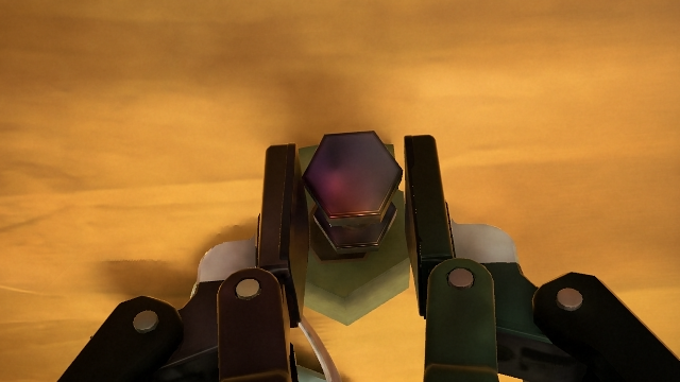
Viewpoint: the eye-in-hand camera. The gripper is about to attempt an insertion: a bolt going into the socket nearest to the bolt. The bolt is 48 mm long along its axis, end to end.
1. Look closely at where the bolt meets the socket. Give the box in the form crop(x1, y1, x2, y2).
crop(220, 40, 510, 330)
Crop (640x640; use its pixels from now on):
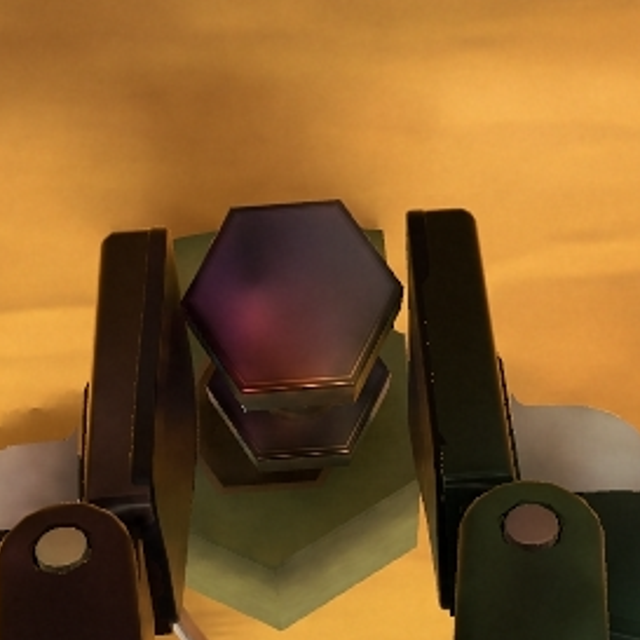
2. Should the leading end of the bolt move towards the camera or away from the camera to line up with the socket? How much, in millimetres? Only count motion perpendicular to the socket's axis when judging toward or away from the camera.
0.4 mm towards
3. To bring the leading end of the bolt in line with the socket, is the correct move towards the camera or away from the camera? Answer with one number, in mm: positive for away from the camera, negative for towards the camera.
-0.4
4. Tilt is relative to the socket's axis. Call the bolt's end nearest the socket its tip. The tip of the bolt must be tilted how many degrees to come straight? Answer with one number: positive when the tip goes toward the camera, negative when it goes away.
+18°
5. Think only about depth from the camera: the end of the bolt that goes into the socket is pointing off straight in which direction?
Away from the camera
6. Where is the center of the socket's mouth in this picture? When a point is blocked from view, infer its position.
(266, 413)
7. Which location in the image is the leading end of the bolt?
(299, 395)
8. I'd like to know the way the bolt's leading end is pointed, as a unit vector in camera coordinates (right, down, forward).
[0.04, 0.25, 0.97]
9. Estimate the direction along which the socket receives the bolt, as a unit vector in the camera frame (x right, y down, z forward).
[0.05, 0.53, 0.85]
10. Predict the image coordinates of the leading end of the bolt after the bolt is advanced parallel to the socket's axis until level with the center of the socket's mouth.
(300, 407)
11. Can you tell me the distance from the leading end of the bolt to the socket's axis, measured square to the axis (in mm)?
4.5
